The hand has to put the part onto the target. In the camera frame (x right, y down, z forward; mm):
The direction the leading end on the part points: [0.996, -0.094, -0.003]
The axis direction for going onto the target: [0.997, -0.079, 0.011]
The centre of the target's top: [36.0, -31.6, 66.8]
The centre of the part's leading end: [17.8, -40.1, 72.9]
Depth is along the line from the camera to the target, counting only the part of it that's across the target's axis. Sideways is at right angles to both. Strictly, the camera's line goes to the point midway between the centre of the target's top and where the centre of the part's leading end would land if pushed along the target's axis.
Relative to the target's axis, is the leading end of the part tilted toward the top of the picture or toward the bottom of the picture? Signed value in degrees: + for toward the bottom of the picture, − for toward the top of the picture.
-1
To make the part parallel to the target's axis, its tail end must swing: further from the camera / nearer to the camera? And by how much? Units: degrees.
0°
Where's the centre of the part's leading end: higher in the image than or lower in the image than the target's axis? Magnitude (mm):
6.1 mm higher
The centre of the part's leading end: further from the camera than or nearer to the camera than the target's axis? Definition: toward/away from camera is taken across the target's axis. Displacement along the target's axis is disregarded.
Further
